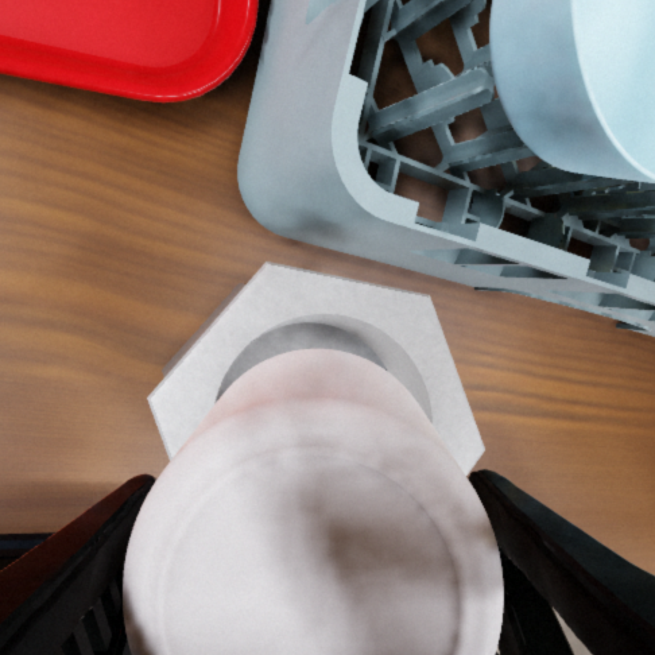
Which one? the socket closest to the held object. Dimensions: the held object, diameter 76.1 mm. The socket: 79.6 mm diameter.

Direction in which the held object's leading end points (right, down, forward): [0.01, 0.05, 1.00]
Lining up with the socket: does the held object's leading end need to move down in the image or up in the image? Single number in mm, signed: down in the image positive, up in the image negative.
-11.3
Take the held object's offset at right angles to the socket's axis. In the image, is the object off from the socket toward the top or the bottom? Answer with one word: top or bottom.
bottom
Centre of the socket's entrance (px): x=326, y=425
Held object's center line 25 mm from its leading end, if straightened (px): x=333, y=488
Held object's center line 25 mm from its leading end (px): x=316, y=489
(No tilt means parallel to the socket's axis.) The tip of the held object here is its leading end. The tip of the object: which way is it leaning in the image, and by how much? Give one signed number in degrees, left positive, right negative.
-10.7°
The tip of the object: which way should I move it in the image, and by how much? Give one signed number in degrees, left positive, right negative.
10.7°
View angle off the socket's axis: 13.6 degrees
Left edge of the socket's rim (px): x=211, y=428
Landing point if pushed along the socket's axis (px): x=308, y=458
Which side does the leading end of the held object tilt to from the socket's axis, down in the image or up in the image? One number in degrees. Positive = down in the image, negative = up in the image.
-0.2
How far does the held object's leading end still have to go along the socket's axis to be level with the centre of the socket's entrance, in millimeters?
Can't tell exactly when looking along the axis: about 13 to 31 mm. A look from the side would help.
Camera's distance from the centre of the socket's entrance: 17.1 cm
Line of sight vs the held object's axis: 12.5 degrees
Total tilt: 10.7 degrees
